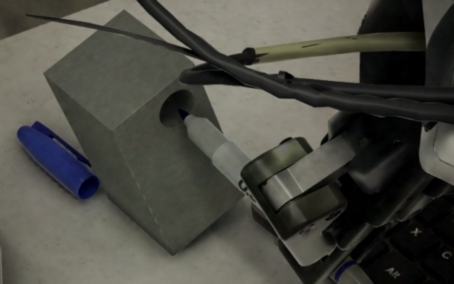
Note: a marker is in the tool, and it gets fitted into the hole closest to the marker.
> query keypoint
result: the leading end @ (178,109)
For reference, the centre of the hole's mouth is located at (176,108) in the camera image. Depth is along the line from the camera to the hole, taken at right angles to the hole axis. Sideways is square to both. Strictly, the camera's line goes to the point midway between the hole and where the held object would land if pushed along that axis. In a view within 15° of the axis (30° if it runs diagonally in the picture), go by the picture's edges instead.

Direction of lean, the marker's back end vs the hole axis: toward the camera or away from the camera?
away

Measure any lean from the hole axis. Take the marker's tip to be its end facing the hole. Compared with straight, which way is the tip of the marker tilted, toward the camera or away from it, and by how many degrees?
Toward the camera, 5°

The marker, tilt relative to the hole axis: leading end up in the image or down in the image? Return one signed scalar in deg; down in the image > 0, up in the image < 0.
-5

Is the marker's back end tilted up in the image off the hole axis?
no

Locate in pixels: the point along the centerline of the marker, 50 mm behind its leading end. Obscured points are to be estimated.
(255,184)

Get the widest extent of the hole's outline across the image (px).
43 px

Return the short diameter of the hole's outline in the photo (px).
27 px

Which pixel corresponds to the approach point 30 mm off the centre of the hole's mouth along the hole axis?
(223,145)

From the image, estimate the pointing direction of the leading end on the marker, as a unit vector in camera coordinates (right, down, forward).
[-0.61, -0.59, 0.54]

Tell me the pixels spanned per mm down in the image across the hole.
2.5

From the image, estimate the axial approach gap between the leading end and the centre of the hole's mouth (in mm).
1.0 mm

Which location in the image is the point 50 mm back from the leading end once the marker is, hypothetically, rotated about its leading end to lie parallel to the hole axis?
(257,172)
